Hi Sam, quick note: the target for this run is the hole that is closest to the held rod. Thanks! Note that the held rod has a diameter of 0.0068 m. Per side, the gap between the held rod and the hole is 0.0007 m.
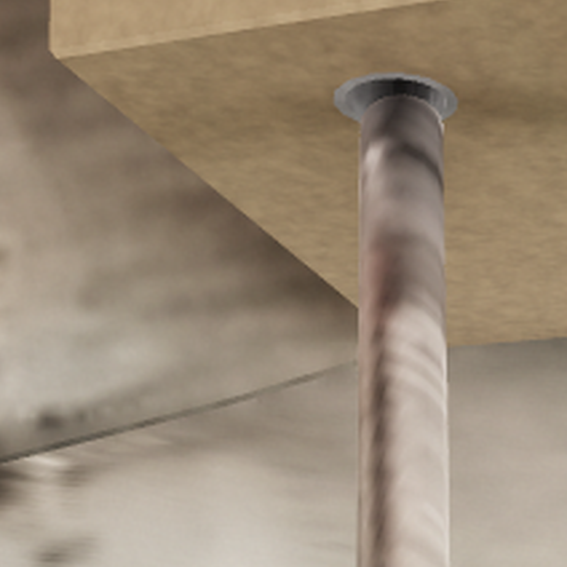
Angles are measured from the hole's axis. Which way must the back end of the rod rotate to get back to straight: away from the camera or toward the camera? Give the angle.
Away from the camera, 23°
